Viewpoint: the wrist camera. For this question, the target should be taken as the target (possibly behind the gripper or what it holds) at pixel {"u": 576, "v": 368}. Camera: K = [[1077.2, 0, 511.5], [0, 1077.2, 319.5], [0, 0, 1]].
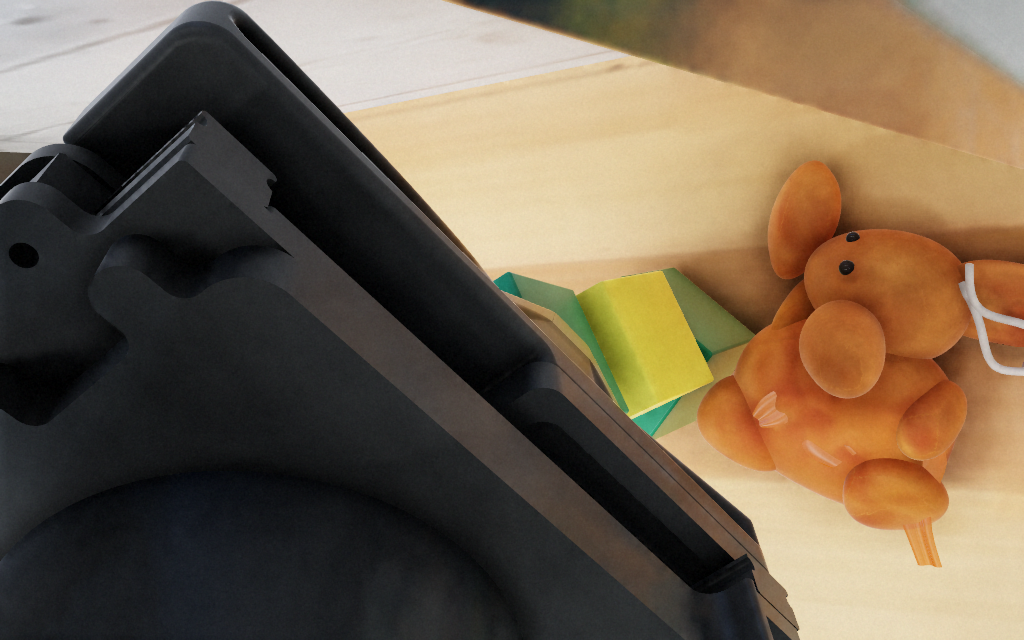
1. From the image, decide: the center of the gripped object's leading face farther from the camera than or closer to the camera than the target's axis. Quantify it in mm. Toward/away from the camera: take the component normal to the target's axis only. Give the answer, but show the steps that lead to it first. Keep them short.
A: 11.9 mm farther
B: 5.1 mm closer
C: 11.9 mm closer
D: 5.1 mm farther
Leading end at [546, 380], target at [576, 368]
Gap along the axis ≈ 4.9 mm
Pushed straight on, it lands at [558, 377]
Its miss has a component of 19.7 px farther from the camera
Scale that way ≈ 3.89 px/mm
Offset = 19.7 / 3.89 = 5.1 mm
Answer: D
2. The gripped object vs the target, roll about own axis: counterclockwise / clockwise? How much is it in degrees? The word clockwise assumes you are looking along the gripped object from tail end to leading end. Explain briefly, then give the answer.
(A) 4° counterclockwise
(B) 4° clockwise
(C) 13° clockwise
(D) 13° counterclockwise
Across its leading end, its midline runs from [520, 320] to [574, 442]
Matched to the target, that would run from [524, 318] to [570, 445]
So it's rolled about 4° counterclockwise
Answer: A
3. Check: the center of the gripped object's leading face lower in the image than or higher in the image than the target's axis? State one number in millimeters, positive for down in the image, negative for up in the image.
+0.6
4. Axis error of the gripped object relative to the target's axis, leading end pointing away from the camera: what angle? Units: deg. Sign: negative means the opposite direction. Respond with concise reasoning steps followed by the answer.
Leading end at [546, 380]
10 mm back along its center line: [525, 378]
If it were straight, that would be at [521, 388]
The difference has a component of 5.9 px closer to the camera
At about 3.97 px/mm, that's 5.9 / 3.97 = 1.5 mm
Its tail end leans asin(1.5 / 10) = 9° that way, so its leading end points farther from the camera
Answer: +9
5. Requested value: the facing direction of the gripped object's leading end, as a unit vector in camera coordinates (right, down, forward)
[0.48, 0.10, 0.87]
